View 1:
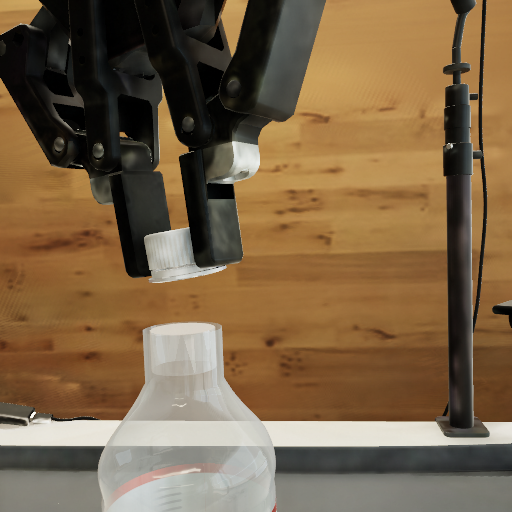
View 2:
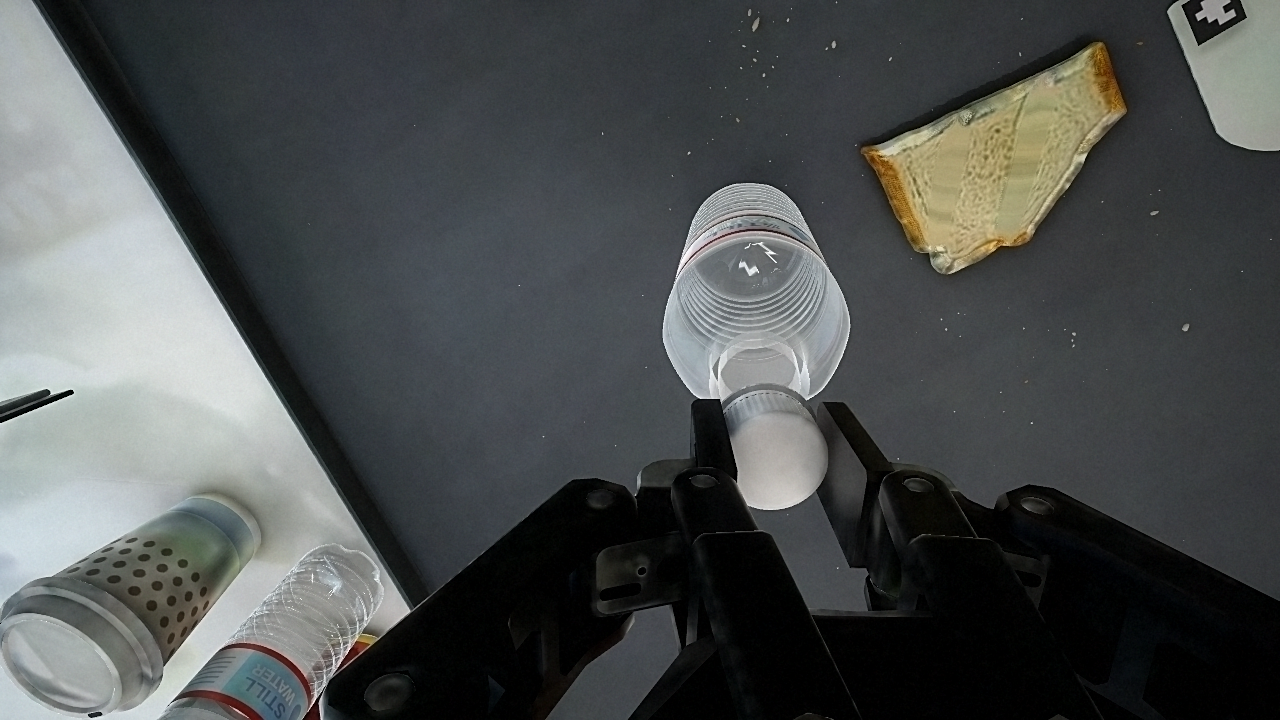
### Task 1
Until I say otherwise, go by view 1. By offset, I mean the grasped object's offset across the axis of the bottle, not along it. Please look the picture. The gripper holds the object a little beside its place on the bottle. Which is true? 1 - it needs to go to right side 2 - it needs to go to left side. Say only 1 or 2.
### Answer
2

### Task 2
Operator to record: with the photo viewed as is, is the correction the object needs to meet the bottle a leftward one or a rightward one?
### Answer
Leftward

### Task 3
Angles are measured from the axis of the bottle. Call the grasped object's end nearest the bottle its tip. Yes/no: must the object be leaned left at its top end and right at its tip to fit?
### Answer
no

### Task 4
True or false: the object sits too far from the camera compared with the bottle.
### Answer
True

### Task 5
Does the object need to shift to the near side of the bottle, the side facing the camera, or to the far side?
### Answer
near
